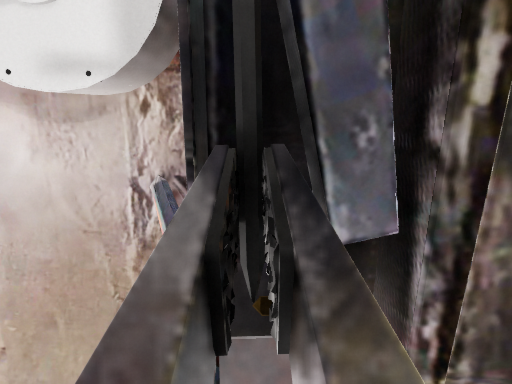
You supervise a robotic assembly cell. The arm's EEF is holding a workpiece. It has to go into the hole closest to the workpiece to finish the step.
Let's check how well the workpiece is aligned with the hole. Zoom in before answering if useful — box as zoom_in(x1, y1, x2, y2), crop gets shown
zoom_in(160, 210, 310, 360)
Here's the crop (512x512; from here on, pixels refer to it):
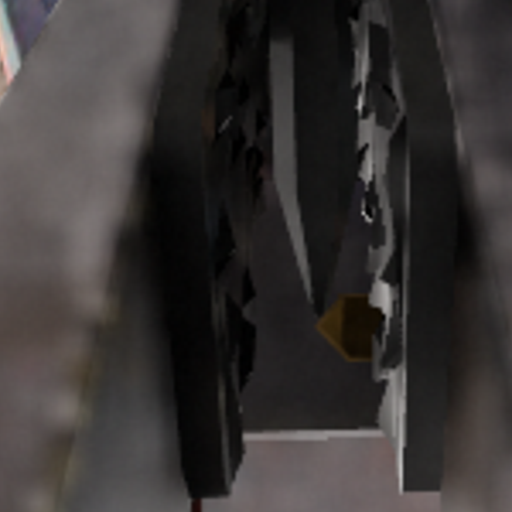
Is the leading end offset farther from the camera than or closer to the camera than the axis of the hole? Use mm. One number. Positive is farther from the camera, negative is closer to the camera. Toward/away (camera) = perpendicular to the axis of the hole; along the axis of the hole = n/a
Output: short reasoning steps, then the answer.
Leading end at (319, 314), hole at (372, 325)
Gap along the axis ≈ 3.3 mm
Pushed straight in, it lands at (318, 343)
Its miss has a component of 20.7 px closer to the camera
Scale that way ≈ 6.68 px/mm
Offset = 20.7 / 6.68 = 3.1 mm
Final answer: -3.1
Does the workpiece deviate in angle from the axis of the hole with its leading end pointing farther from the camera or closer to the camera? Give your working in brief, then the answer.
Leading end at (319, 314)
20 mm back along its center line: (314, 115)
If it were straight, that would be at (323, 125)
The difference has a component of 10.9 px farther from the camera
At about 4.99 px/mm, that's 10.9 / 4.99 = 2.2 mm
Its rear end leans asin(2.2 / 20) = 6° that way, so its leading end points closer to the camera
Final answer: closer
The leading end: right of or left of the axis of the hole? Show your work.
Leading end at (319, 314), hole at (372, 325)
Gap along the axis ≈ 3.3 mm
Pushed straight in, it lands at (318, 343)
Its miss has a component of 53.3 px left
Scale that way ≈ 10.19 px/mm
Offset = 53.3 / 10.19 = 5.2 mm
Final answer: left
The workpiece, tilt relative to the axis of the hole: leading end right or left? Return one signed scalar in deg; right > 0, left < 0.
3
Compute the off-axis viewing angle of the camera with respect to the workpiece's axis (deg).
60 degrees
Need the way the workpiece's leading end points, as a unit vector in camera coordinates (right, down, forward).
[0.02, 0.98, 0.18]
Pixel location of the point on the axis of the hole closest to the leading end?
(373, 296)
